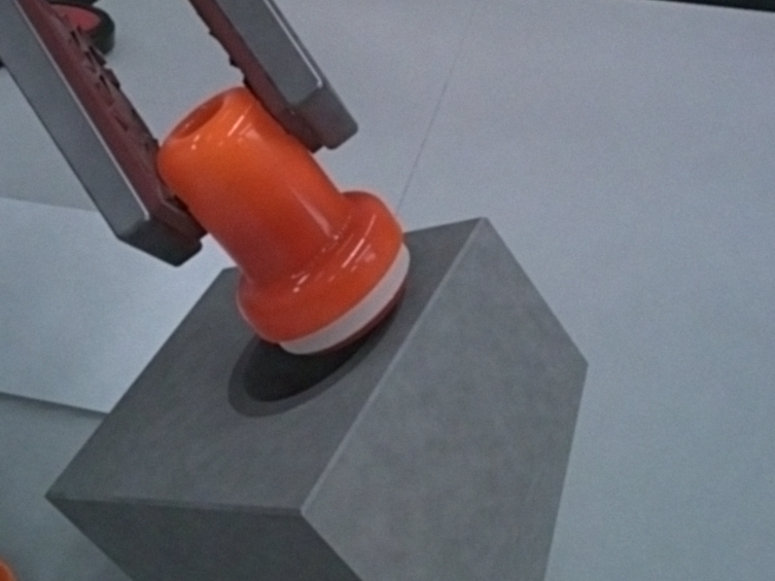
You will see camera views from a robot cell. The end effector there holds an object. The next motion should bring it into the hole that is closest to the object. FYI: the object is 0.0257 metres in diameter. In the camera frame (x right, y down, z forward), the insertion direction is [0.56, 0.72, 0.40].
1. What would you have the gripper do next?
Shift the object 7.1 mm left and 5.9 mm away from the camera. Then slide it straight in.
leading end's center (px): (350, 304)
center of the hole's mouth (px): (314, 335)
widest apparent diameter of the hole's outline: 178 px
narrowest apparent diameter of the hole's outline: 77 px
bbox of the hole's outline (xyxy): [243, 273, 388, 402]
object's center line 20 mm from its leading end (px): (268, 203)
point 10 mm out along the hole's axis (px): (275, 288)
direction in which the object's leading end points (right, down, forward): [0.57, 0.71, 0.41]
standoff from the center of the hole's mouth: 3.0 mm
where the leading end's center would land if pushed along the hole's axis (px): (361, 318)
